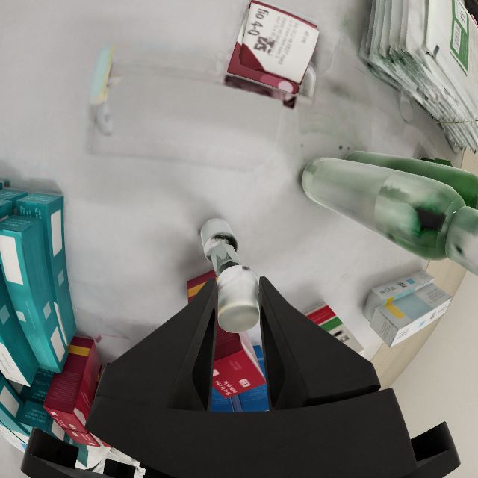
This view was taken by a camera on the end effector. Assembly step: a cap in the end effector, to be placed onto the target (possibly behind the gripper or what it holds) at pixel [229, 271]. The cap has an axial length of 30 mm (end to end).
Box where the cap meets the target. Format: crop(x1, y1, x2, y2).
crop(160, 220, 290, 350)
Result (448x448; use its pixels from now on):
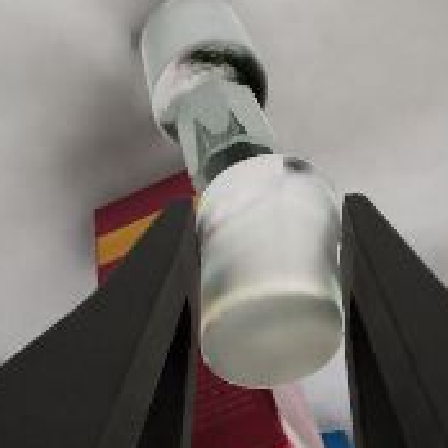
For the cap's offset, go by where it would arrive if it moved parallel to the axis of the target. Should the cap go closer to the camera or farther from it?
Farther
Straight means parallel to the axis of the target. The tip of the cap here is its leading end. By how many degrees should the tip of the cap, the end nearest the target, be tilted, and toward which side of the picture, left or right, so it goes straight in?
10.9° to the left
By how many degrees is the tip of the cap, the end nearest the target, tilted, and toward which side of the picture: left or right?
10.9° to the right
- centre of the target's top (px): (241,177)
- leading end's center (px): (266,210)
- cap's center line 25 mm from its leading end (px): (270,319)
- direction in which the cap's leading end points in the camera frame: [-0.03, -0.40, 0.92]
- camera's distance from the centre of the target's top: 14.0 cm
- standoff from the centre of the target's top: 0.0168 m
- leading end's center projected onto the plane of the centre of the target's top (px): (245,158)
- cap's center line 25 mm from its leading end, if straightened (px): (308,312)
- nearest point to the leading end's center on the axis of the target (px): (261,230)
